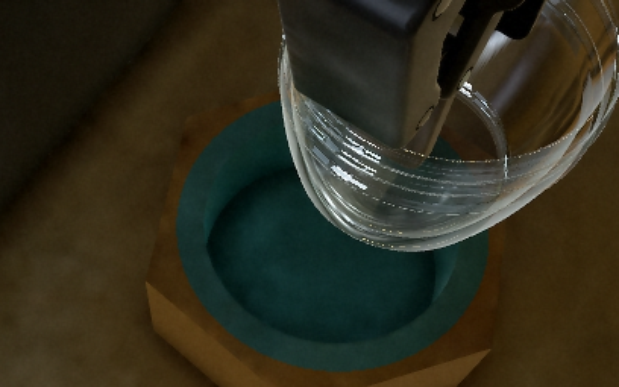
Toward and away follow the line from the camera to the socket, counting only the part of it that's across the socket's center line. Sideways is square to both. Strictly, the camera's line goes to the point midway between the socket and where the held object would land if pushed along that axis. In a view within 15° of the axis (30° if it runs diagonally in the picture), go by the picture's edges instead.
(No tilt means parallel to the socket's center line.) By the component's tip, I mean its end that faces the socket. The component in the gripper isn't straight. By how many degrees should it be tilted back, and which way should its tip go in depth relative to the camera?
2°, tip away from the camera

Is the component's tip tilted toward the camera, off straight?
Yes.

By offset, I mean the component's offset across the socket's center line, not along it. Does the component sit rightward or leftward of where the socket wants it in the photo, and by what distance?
Rightward, 14.4 mm

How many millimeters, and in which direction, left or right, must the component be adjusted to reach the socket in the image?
14.4 mm, left

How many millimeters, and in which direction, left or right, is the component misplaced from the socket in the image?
14.4 mm, right

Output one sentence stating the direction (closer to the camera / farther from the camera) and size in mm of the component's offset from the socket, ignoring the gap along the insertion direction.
The component is 22.1 mm farther from the camera.

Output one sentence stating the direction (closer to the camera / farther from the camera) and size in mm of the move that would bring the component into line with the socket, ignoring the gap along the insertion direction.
Move it 22.1 mm closer to the camera.

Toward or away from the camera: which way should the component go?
Toward the camera
